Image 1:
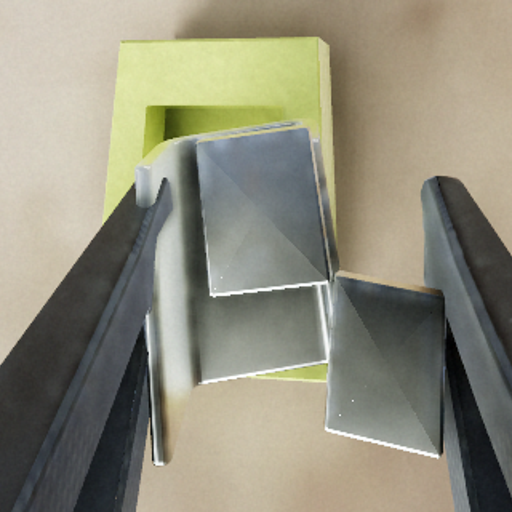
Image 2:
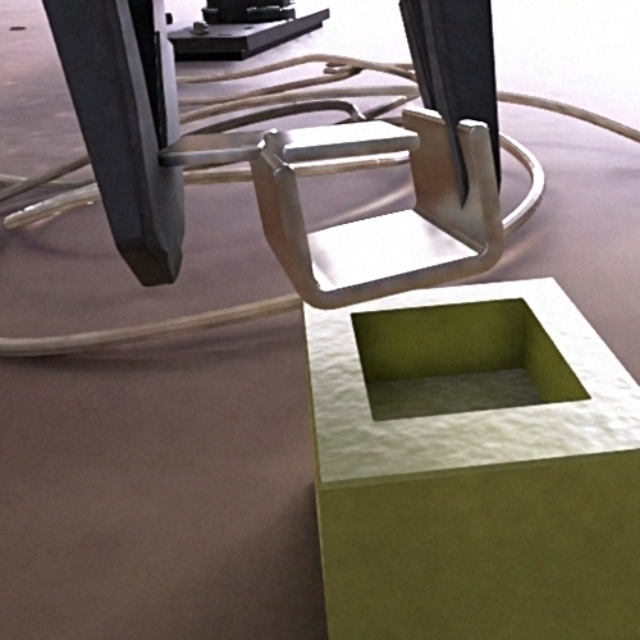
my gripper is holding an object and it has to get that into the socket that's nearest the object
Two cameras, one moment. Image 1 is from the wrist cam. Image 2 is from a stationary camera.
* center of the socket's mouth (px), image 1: (209, 206)
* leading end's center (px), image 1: (251, 239)
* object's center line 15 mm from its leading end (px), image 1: (243, 281)
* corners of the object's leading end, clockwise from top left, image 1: (166, 138), (310, 115), (345, 352), (185, 378)
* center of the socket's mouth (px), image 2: (457, 351)
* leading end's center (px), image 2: (377, 263)
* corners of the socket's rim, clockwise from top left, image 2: (349, 312), (523, 296), (593, 399), (372, 422)
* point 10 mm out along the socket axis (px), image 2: (455, 283)
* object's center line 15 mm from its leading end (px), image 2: (358, 154)
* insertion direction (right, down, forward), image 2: [0.05, 0.96, 0.27]
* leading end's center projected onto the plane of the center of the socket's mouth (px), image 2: (382, 352)
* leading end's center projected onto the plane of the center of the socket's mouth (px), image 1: (264, 221)
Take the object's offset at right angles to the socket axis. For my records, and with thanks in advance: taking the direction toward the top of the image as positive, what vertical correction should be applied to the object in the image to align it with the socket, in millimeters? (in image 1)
+2.0 mm
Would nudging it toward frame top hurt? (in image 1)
No
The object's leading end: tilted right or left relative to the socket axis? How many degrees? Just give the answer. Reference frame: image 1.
7° left
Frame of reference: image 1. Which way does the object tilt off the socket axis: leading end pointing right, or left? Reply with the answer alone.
left
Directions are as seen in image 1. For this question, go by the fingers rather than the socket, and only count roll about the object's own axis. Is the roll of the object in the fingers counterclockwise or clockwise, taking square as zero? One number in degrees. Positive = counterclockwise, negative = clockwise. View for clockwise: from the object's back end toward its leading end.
9
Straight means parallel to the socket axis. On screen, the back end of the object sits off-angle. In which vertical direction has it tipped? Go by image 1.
Down
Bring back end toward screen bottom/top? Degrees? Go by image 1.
Toward screen top, 6°
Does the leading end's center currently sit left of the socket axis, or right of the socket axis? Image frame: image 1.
right
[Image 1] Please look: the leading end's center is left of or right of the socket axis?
right
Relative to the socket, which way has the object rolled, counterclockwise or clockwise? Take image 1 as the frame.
counterclockwise
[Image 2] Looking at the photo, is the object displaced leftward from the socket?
Yes
